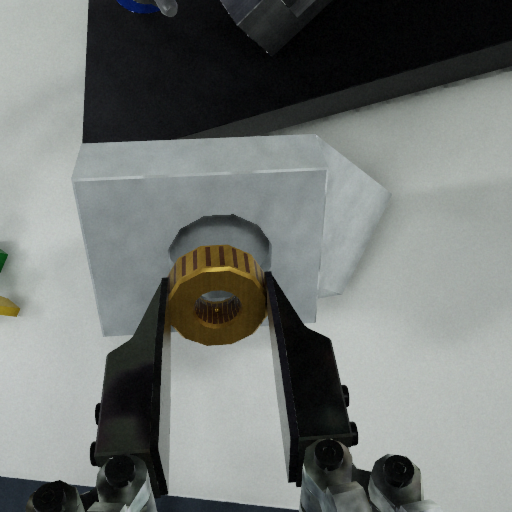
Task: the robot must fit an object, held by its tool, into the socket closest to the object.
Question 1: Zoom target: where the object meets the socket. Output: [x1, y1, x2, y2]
[90, 140, 340, 390]
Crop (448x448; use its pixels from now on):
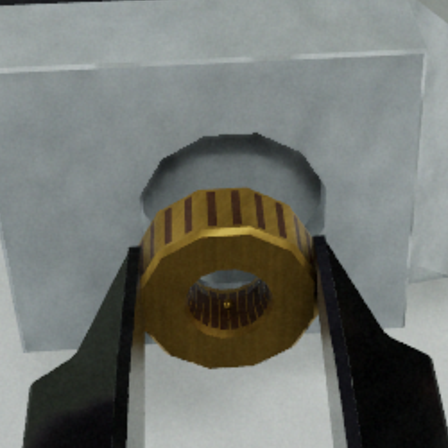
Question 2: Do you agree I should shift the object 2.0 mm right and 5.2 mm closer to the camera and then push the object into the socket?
No. That move goes the wrong way. Shift the object 2.0 mm right and 5.2 mm farther from the camera. Then slide it straight in.
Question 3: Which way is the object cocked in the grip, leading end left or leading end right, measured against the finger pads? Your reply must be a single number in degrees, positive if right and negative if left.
-1
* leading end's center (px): (225, 256)
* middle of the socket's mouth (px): (233, 212)
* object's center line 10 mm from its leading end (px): (228, 296)
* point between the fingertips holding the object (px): (227, 242)
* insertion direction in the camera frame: [-0.10, -0.59, 0.80]
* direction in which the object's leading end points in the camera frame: [-0.09, -0.57, 0.81]
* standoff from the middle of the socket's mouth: 18.9 mm
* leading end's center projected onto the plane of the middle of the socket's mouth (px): (220, 189)
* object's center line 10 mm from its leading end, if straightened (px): (228, 297)
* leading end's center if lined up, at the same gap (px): (239, 280)
